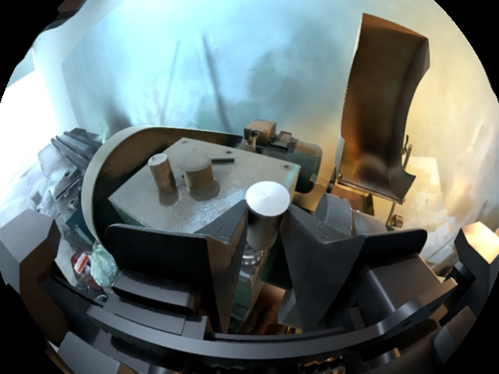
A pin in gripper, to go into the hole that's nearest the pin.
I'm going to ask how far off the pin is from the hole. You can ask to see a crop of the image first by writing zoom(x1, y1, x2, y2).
zoom(190, 150, 330, 290)
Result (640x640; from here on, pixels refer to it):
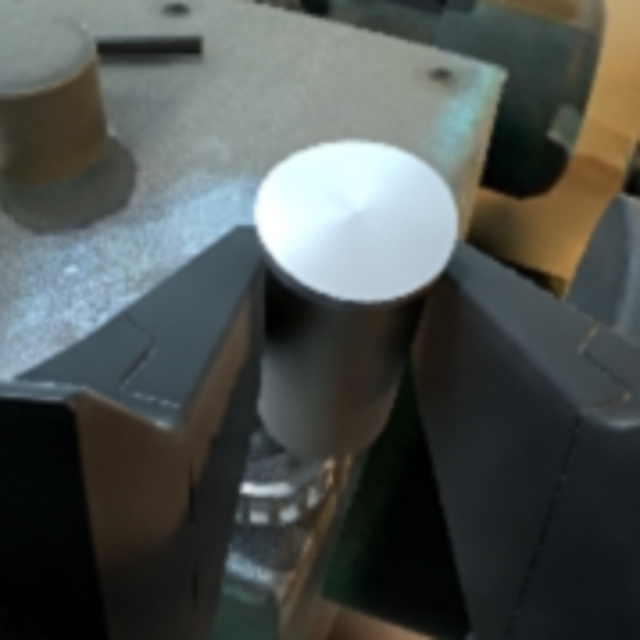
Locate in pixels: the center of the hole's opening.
[262, 429]
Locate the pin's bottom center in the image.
[323, 400]
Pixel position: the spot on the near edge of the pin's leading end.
[321, 461]
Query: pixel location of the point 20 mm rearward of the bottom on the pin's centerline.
[335, 334]
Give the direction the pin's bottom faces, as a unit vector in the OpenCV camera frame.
[-0.03, 0.66, 0.75]
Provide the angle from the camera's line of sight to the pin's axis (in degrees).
26
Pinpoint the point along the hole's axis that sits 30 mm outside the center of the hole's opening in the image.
[262, 322]
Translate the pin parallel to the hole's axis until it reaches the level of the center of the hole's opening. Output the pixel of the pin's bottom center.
[319, 438]
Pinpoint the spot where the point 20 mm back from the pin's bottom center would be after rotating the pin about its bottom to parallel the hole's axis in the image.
[332, 323]
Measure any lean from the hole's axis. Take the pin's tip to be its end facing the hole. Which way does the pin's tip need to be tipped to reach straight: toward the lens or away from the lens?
Toward the lens, by 5°.
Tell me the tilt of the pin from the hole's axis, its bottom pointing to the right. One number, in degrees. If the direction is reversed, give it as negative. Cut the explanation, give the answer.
-1
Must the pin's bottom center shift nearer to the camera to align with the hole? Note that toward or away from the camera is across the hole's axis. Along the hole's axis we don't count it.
No
